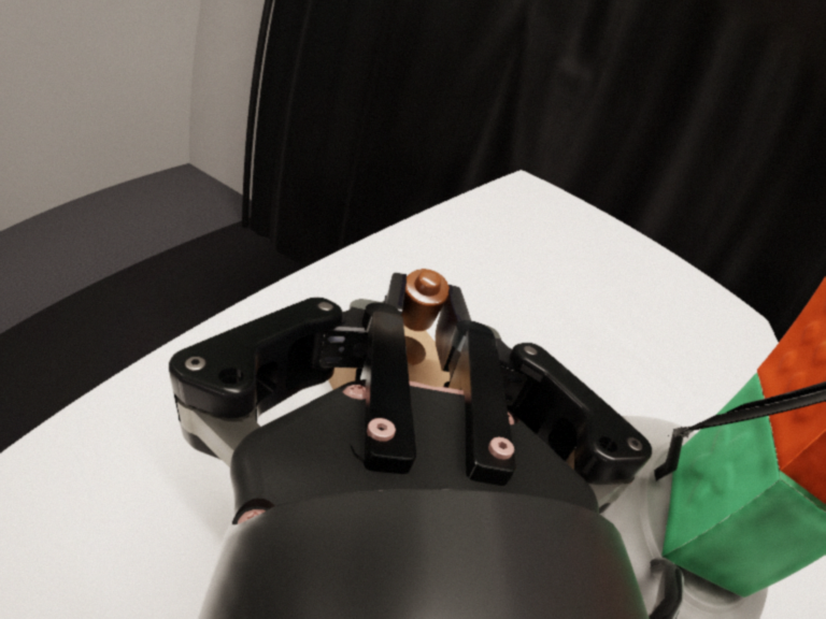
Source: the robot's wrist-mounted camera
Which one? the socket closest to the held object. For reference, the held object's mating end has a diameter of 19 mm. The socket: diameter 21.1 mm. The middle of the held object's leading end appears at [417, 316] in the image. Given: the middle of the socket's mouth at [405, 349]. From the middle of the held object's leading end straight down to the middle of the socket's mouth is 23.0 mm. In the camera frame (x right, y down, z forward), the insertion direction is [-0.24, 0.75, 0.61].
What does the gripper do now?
Tilt the held object's top 17 degrees away from the camera, pivoting on its leading end. Then push it straight in.
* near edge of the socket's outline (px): [401, 363]
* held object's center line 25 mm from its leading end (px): [427, 284]
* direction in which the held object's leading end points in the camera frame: [-0.17, 0.55, 0.82]
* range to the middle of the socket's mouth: 19.7 cm
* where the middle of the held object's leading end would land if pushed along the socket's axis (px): [405, 349]
